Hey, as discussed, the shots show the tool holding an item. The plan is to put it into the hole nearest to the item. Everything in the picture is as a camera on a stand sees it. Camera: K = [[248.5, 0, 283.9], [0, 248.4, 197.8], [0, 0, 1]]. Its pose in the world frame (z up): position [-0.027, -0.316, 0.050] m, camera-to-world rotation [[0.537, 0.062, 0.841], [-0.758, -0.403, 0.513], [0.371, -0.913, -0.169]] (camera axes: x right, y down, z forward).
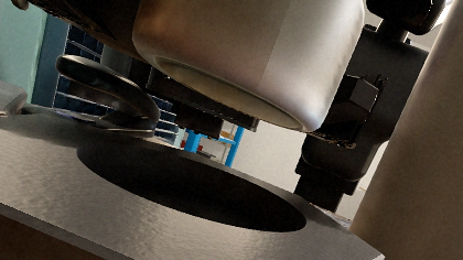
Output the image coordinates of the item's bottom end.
(232, 100)

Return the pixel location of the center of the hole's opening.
(209, 182)

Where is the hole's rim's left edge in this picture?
(90, 142)

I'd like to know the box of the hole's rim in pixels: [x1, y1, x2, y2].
[76, 142, 306, 231]

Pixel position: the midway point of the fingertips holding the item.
(277, 26)

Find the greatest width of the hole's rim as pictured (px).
240 px

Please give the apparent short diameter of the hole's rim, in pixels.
53 px

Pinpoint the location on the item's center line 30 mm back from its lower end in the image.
(264, 9)

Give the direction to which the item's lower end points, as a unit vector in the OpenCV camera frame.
[-0.37, 0.92, 0.15]

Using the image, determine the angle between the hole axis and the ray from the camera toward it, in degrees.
78°

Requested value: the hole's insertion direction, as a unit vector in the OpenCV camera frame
[-0.37, 0.91, 0.17]

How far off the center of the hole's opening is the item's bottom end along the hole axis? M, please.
0.0263 m

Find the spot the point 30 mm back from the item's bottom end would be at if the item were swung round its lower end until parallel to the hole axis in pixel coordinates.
(264, 7)

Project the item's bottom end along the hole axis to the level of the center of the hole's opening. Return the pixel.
(207, 172)

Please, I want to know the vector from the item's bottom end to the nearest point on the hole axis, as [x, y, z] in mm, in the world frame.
[-8.5, -12.1, 0.0]

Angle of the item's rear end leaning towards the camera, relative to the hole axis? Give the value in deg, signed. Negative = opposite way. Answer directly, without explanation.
-1

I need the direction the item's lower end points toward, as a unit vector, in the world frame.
[-0.02, -0.01, -1.00]

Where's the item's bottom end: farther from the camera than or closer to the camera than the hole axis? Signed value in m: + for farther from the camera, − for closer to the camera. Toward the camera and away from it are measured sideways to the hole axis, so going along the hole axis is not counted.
+0.0147

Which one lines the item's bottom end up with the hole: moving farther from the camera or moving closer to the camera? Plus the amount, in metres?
closer, 0.0147 m

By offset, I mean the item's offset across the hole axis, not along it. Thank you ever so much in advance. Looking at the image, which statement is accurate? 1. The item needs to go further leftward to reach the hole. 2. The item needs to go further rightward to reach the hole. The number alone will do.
2

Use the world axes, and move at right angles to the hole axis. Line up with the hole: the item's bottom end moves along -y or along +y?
-y

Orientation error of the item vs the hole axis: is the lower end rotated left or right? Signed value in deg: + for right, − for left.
0

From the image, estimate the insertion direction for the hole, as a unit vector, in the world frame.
[0.00, 0.00, -1.00]
